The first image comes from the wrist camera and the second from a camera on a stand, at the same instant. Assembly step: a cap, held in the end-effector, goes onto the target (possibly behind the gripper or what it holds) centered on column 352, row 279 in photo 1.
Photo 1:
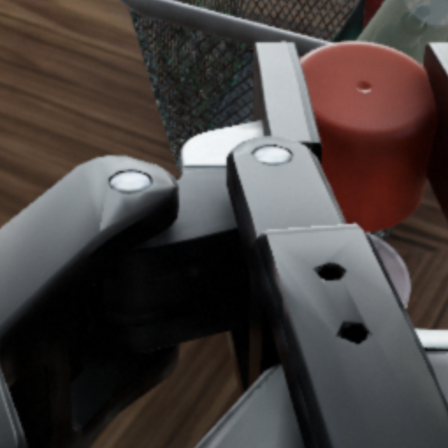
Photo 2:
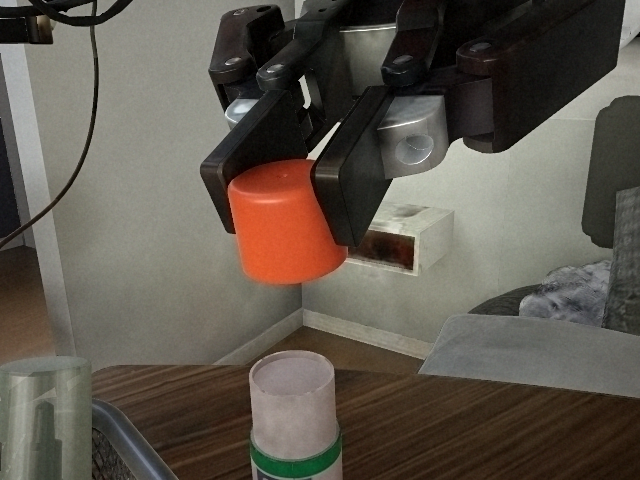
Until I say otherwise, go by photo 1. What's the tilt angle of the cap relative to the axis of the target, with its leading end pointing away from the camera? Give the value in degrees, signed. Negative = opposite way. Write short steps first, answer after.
Leading end at [349, 176]
20 mm back along its center line: [363, 93]
If it were straight, that would be at [362, 106]
The difference has a component of 14.0 px away from the camera
At about 4.65 px/mm, that's 14.0 / 4.65 = 3.0 mm
Its upper end leans asin(3.0 / 20) = 9° that way, so its leading end points towards the camera
So: -9
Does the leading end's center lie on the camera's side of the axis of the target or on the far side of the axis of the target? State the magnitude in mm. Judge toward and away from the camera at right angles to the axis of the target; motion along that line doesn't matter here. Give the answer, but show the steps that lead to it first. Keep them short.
Photo 1: leading end at [349, 176], target at [352, 279]
Photo 2: leading end at [295, 257], target at [291, 371]
Let g be the gap along the axis, d the offset away from photo 1's camera, and s the offset to the right in photo 1
s ≈ -4.3 mm
In photo 1 it looks 17.4 mm out along the axis: 0.5 g + 0.87 d + 0.02 s = 17.4
In photo 2 it looks 27.3 mm out along the axis: 0.85 g - 0.36 d + 0.39 s = 27.3
Solving: g = 34.3 mm, d = 0.4 mm
So: Far side, 0.4 mm
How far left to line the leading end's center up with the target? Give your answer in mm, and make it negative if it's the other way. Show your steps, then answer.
Leading end at [349, 176], target at [352, 279]
Gap along the axis ≈ 34.3 mm
Pushed straight on, it lands at [332, 272]
Its miss has a component of 21.4 px left
Scale that way ≈ 5.01 px/mm
Offset = 21.4 / 5.01 = 4.3 mm
So: -4.3
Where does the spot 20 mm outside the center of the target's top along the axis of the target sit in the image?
[363, 226]
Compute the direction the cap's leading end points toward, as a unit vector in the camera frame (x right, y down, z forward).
[0.00, 0.78, 0.62]
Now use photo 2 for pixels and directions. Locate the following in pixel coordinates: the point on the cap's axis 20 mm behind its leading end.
[283, 181]
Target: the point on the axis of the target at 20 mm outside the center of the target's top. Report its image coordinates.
[287, 305]
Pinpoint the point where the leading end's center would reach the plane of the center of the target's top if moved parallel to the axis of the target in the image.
[301, 378]
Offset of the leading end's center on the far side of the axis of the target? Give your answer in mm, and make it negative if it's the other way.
-3.4
